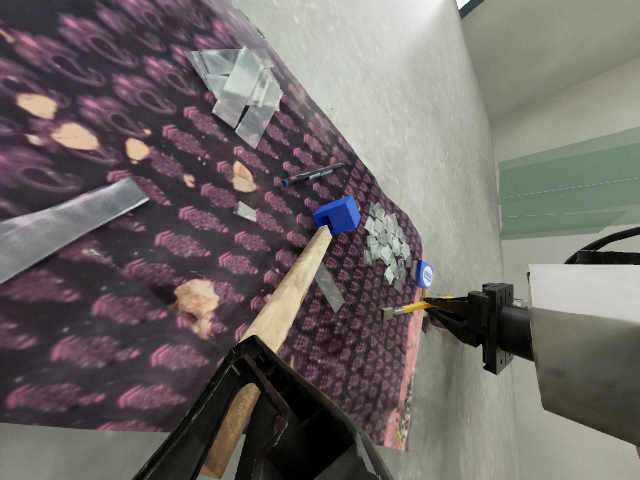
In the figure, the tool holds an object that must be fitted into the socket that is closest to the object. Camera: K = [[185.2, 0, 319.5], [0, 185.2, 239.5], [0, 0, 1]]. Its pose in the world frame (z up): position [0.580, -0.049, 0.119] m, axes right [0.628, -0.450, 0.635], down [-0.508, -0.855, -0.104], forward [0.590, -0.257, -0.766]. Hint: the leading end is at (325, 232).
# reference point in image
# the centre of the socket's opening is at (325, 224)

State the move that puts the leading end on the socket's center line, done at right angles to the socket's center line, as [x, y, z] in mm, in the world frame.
[-1.6, 5.3, -3.4]
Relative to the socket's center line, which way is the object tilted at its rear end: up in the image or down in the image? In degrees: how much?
up, 5°
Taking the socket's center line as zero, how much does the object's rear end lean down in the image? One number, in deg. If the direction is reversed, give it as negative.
-5
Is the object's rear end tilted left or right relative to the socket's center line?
right
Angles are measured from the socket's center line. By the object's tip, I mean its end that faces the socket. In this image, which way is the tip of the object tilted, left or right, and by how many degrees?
Left, 6 degrees
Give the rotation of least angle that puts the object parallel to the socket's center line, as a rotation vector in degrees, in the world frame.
[1, -7, 1]
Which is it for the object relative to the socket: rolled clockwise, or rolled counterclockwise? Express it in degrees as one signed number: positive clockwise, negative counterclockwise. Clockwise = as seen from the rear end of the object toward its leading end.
2
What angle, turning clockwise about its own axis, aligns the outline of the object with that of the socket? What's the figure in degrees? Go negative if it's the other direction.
-2
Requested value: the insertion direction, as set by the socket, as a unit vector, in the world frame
[0.93, 0.03, -0.38]
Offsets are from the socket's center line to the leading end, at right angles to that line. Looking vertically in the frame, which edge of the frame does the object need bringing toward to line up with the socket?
The top edge
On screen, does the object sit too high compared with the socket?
No
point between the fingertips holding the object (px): (260, 361)
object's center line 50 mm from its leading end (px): (316, 248)
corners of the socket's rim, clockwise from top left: (317, 218), (327, 215), (334, 230), (324, 233)
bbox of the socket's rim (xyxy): [317, 215, 334, 233]
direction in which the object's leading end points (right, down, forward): [0.23, -0.39, 0.89]
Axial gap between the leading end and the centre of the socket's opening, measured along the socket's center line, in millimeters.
Unclear at this size: about 9 to 36 mm. A closer look would settle it.
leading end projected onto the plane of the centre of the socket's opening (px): (329, 226)
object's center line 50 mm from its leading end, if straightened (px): (312, 251)
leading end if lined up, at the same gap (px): (321, 229)
